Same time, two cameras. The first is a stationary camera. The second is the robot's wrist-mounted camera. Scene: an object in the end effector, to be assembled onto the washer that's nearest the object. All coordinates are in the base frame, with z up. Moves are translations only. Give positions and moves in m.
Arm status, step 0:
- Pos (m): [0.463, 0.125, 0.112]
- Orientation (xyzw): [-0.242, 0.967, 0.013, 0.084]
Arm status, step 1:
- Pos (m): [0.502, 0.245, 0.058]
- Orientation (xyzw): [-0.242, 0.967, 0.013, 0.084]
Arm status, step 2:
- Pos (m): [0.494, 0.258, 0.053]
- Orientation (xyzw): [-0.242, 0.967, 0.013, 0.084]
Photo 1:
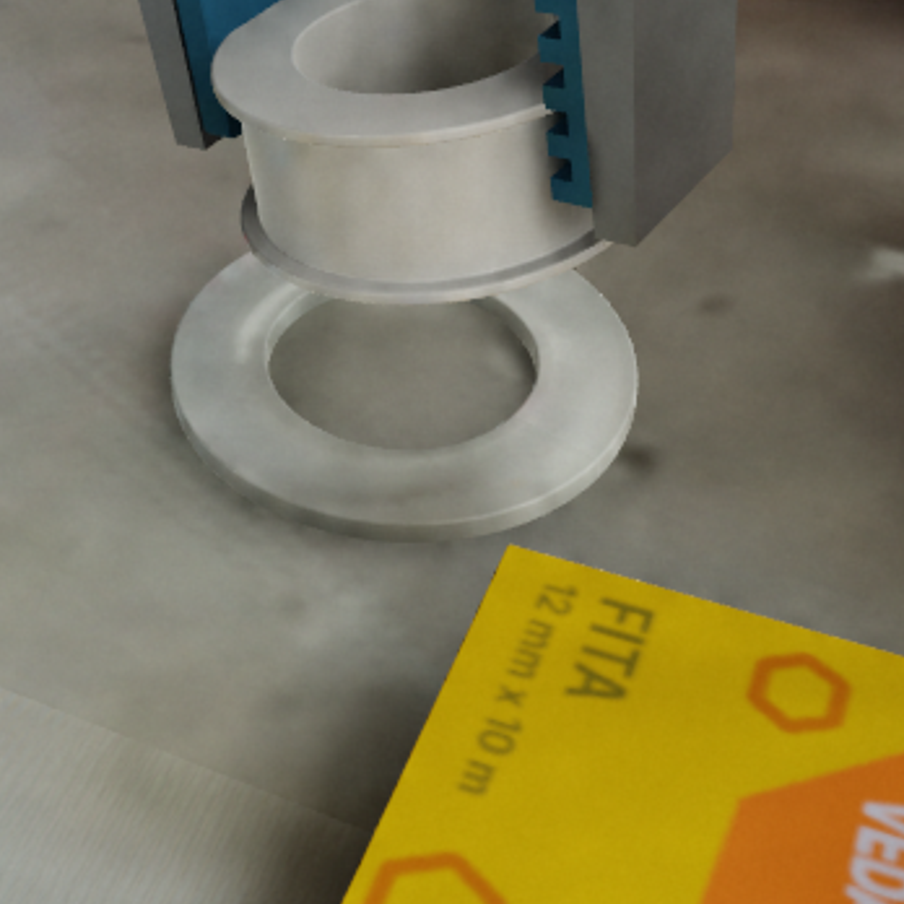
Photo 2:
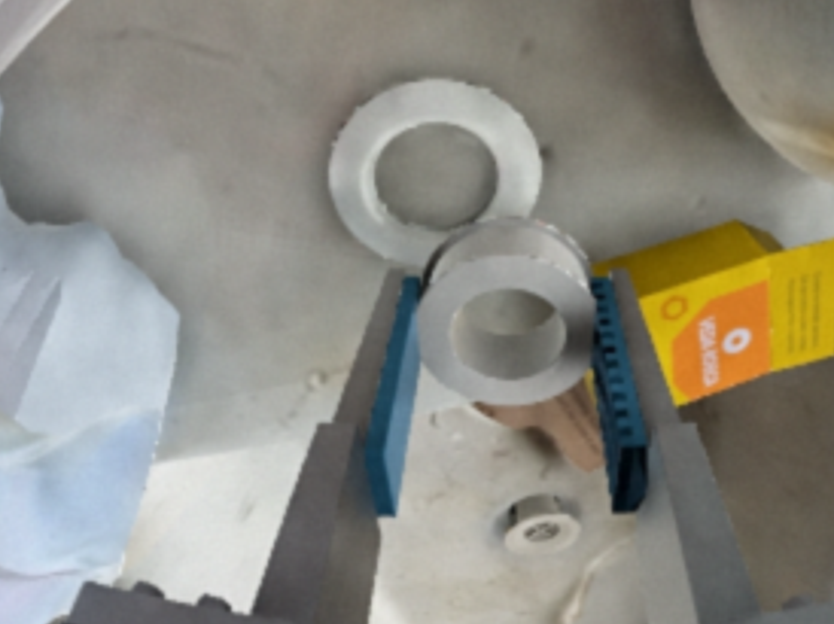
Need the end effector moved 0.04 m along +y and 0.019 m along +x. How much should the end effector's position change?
[0.019, 0.040, 0.000]

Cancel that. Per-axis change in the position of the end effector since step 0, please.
[0.031, 0.133, -0.059]

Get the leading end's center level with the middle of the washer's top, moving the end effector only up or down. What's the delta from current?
[0.000, 0.000, -0.033]
